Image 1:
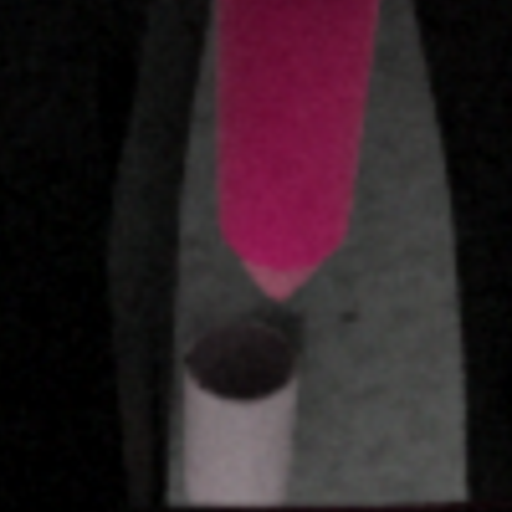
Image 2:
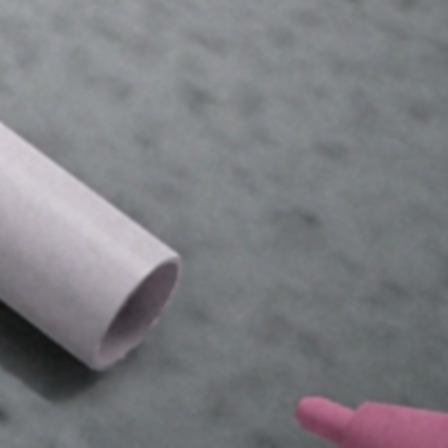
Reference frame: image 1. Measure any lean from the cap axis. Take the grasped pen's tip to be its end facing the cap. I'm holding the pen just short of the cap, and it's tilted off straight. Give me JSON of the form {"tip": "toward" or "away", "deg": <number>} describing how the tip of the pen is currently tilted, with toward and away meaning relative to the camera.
{"tip": "away", "deg": 15}
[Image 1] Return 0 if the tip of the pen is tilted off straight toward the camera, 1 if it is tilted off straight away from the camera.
1
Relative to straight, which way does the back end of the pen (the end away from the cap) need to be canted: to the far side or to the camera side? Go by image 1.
Far side
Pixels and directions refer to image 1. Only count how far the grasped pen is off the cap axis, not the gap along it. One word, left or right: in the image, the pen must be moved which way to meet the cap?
left
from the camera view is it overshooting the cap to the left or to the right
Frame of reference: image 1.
to the right
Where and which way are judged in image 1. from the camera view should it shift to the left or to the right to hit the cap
to the left
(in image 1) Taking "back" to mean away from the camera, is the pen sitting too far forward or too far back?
too far forward
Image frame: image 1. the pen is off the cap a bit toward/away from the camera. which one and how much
toward, 5.0 mm
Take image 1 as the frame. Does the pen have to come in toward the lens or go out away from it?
out
